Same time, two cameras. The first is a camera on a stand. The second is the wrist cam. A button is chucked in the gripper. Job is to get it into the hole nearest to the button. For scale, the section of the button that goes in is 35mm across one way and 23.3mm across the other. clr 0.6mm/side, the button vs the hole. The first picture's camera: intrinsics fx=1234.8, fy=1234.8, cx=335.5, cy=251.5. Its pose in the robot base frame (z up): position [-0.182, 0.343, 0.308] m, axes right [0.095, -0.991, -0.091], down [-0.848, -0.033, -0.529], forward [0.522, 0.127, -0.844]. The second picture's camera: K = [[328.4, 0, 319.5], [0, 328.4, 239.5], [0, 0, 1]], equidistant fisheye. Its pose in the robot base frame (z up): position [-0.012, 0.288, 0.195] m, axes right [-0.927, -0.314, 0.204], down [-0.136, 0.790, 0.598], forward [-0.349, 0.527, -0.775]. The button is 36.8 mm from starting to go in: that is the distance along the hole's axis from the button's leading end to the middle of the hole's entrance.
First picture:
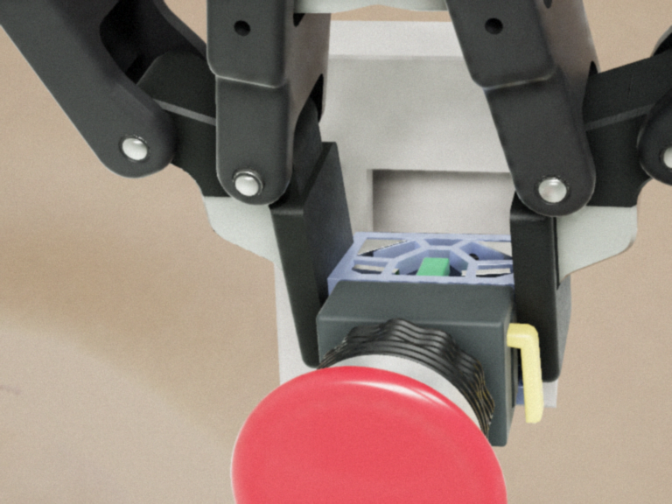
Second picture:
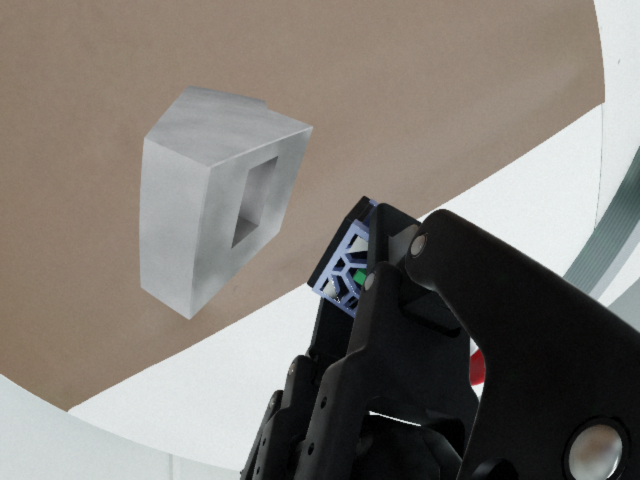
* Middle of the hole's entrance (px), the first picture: [448, 221]
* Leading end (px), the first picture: [450, 283]
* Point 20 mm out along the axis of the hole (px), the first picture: [443, 261]
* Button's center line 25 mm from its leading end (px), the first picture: [428, 340]
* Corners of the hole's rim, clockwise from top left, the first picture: [366, 168], [532, 173], [527, 273], [367, 268]
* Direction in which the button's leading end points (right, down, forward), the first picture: [0.24, -0.38, 0.89]
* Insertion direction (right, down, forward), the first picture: [0.13, -0.43, 0.89]
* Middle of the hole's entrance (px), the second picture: [254, 201]
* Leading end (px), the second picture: [334, 239]
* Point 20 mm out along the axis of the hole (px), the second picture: [297, 222]
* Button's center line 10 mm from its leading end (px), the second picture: [356, 254]
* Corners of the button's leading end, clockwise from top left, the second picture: [364, 194], [326, 257], [305, 284], [345, 216]
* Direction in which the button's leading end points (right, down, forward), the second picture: [-0.83, -0.55, 0.11]
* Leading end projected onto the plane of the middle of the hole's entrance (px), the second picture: [251, 199]
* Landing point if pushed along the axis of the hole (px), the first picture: [458, 208]

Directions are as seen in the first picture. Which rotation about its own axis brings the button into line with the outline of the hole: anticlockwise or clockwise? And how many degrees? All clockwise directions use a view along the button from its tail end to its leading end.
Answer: 4 deg clockwise

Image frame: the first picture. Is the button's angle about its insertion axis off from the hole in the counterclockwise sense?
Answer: Yes.

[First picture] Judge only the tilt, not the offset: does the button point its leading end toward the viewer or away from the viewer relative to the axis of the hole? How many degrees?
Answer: 3 deg away

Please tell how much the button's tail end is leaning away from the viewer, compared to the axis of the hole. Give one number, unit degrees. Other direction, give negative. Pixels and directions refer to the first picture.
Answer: -3

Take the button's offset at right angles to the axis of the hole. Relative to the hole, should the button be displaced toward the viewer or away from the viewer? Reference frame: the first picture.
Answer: Away from the viewer

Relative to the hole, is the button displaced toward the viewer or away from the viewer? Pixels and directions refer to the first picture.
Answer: Toward the viewer

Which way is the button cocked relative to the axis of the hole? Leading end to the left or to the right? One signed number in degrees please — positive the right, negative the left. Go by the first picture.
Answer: 7

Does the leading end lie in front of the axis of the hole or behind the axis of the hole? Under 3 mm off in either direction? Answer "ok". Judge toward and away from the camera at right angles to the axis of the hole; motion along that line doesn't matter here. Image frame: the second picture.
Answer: In front
